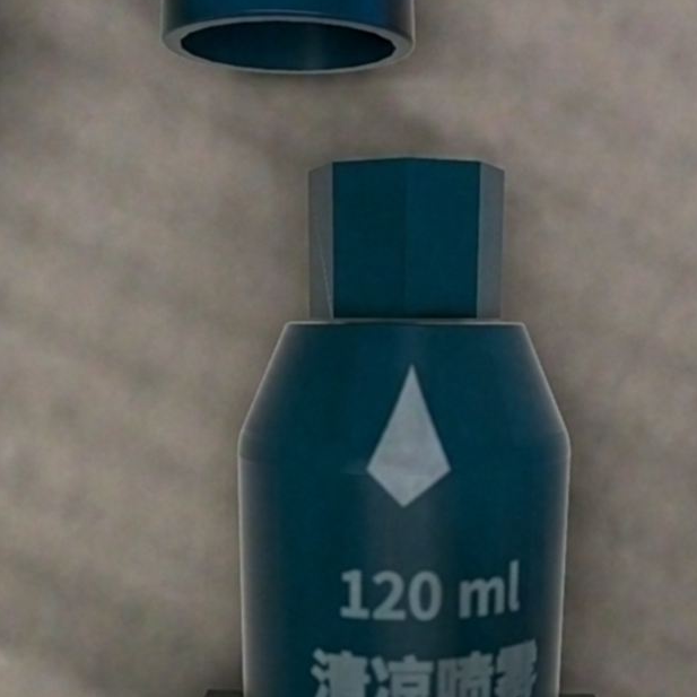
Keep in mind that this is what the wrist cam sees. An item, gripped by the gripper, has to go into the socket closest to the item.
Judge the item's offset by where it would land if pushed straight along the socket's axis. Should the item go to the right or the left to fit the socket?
It should go to the left.
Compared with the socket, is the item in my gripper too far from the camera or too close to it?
It's too far from the camera.
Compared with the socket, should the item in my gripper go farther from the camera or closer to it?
It should go closer to the camera.
